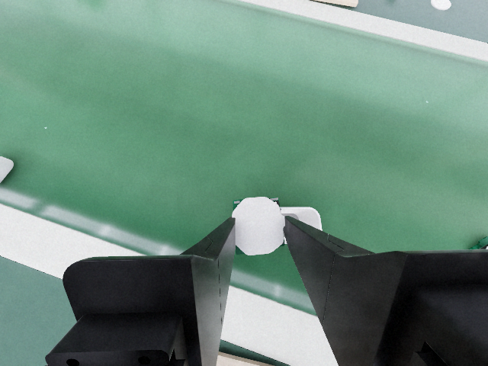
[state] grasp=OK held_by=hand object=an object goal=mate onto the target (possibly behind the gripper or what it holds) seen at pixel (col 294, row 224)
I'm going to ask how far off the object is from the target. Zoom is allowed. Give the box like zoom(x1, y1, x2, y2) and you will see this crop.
zoom(190, 130, 380, 320)
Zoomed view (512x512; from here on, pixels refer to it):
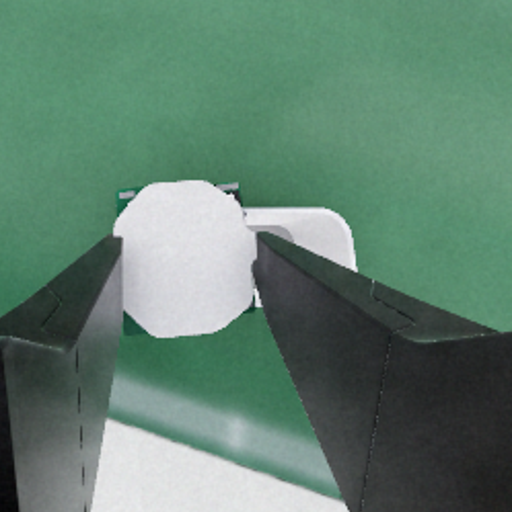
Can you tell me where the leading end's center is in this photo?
(183, 253)
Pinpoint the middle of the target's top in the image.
(281, 256)
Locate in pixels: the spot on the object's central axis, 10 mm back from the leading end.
(188, 253)
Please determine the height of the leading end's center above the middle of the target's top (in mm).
3.6 mm
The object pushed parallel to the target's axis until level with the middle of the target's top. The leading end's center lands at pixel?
(182, 253)
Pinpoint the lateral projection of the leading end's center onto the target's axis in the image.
(286, 256)
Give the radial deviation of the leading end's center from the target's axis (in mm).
28.5 mm
